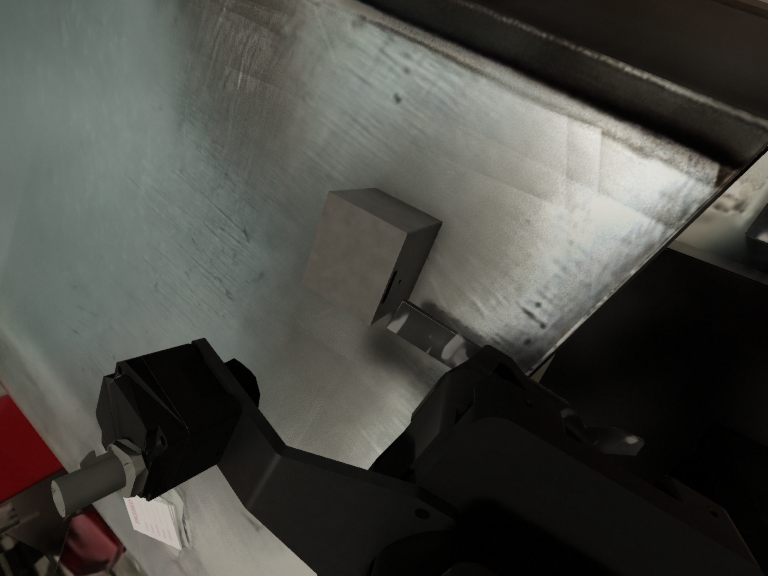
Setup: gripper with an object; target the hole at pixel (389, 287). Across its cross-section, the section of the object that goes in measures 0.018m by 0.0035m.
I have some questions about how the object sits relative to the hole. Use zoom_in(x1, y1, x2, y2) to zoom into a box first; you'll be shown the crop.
zoom_in(320, 220, 490, 390)
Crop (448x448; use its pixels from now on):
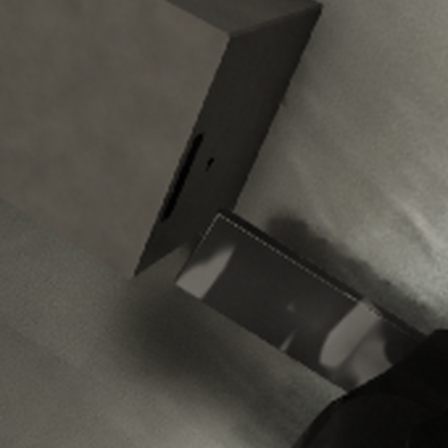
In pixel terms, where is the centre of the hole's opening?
(182, 178)
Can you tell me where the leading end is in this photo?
(196, 244)
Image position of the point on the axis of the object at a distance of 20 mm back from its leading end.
(289, 303)
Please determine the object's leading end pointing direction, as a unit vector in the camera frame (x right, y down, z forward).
[-0.85, -0.53, 0.05]
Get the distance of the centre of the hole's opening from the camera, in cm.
18.9 cm
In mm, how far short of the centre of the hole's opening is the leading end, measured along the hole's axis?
7.6 mm
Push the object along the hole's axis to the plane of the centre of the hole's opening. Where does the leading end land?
(162, 223)
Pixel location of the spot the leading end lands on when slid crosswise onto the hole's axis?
(217, 199)
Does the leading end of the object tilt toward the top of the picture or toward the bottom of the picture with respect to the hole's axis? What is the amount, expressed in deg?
1° up
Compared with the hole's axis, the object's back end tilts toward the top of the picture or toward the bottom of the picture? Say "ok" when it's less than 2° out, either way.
ok
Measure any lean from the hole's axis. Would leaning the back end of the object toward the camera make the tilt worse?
No
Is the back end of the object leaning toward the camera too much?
No
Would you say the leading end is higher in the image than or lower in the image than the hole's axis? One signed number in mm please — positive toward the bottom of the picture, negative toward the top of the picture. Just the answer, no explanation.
8.9
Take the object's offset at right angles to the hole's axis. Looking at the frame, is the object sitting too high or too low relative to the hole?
Too low
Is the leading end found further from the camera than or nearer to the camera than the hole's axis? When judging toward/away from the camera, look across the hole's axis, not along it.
further
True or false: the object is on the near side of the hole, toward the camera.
False
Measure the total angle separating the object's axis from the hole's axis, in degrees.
15
